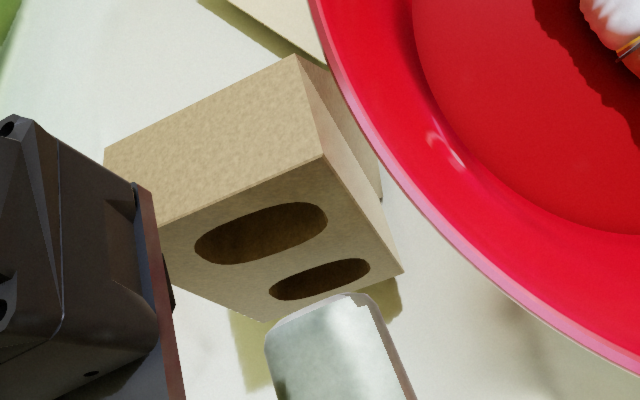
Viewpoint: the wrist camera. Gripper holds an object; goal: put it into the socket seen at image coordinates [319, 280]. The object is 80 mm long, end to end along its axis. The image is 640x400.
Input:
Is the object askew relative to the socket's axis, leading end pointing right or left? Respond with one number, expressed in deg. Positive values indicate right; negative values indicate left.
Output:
-8
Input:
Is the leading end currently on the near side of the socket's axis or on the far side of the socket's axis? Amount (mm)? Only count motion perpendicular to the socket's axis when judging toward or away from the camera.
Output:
Near side, 20.0 mm
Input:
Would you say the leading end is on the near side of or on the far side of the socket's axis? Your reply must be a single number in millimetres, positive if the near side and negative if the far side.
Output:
20.0
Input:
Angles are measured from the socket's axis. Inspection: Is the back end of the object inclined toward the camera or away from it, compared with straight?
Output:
The back end is inclined 8° away from the camera.
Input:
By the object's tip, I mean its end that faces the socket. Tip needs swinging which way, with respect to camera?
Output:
Away from the camera.
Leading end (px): [314, 308]
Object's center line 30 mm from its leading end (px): [343, 389]
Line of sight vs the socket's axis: 68°
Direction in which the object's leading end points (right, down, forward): [-0.35, -0.84, 0.41]
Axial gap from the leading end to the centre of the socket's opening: 18.8 mm
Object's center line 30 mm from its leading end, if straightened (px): [332, 391]
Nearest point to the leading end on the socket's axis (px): [329, 321]
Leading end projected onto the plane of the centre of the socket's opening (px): [304, 264]
